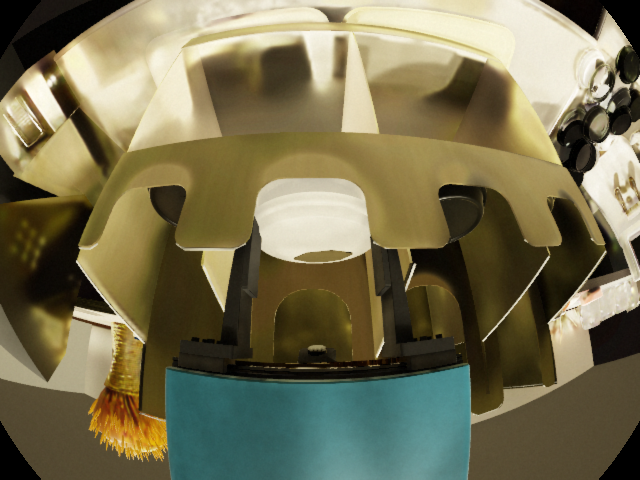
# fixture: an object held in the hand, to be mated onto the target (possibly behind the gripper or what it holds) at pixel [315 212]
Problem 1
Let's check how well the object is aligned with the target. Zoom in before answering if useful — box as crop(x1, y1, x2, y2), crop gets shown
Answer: crop(200, 110, 420, 330)
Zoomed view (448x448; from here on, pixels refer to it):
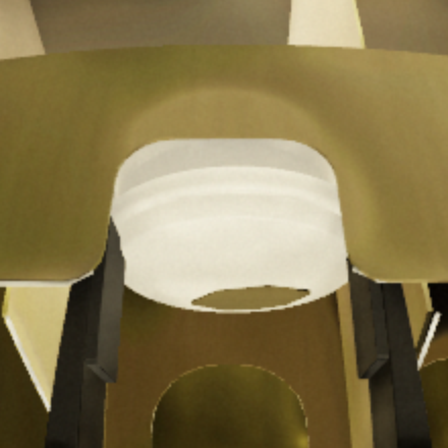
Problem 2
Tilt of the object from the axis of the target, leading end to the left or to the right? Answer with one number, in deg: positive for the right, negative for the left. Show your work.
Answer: Leading end at (235, 242)
10 mm back along its center line: (235, 270)
If it were straight, that would be at (235, 268)
The difference has a component of 0.1 px to the right
At about 3.1 px/mm, that's 0.1 / 3.1 = 0.0 mm
Its back end leans asin(0.0 / 10) = 0° that way
=> 0
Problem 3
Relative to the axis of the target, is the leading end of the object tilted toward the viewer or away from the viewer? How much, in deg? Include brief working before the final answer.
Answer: If it were straight, the object would be seen about 58° from end-on
It's seen about 64° from end-on
Its back end leans 64 - 58 = 6° away from the viewer, so its leading end points toward the viewer
=> toward, 6°
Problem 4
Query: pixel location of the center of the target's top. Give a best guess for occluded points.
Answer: (234, 208)
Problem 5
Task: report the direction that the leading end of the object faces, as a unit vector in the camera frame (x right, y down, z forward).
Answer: [-0.02, -0.92, 0.39]
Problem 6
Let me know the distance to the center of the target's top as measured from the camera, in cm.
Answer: 18.3 cm
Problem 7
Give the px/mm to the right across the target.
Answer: 2.8
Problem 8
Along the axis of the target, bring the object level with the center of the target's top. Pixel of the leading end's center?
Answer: (235, 202)
